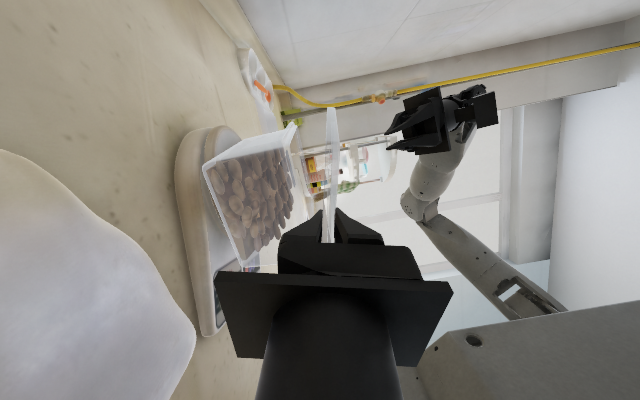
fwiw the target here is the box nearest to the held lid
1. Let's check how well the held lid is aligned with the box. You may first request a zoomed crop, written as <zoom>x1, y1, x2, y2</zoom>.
<zoom>160, 40, 470, 350</zoom>
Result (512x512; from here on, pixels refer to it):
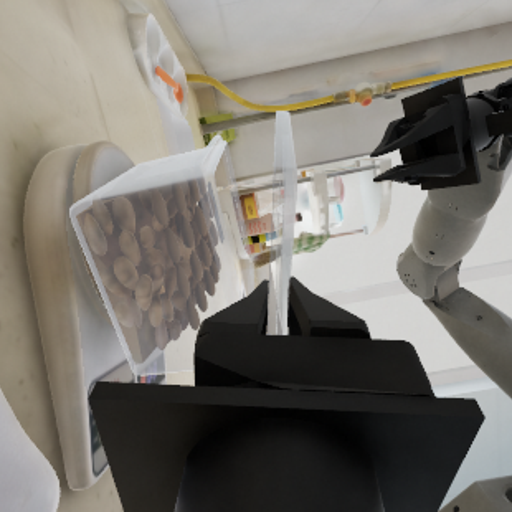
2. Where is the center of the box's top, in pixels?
[239, 235]
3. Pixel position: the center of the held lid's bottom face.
[271, 227]
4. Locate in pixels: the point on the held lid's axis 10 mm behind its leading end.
[286, 227]
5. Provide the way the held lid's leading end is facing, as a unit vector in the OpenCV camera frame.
[-1.00, -0.04, 0.02]
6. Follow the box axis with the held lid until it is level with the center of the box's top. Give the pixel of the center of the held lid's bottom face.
[237, 233]
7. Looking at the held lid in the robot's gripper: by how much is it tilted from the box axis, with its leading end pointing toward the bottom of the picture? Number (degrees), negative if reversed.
-12.8
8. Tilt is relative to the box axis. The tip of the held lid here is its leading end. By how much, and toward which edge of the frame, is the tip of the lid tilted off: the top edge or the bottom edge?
12.8° toward the top edge
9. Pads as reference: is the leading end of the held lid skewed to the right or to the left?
left
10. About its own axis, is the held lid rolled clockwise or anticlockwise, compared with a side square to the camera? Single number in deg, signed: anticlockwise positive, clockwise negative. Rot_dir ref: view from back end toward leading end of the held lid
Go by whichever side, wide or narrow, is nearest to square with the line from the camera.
+25.6
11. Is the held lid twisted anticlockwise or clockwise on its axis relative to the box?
anticlockwise
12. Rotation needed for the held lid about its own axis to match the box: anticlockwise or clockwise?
clockwise
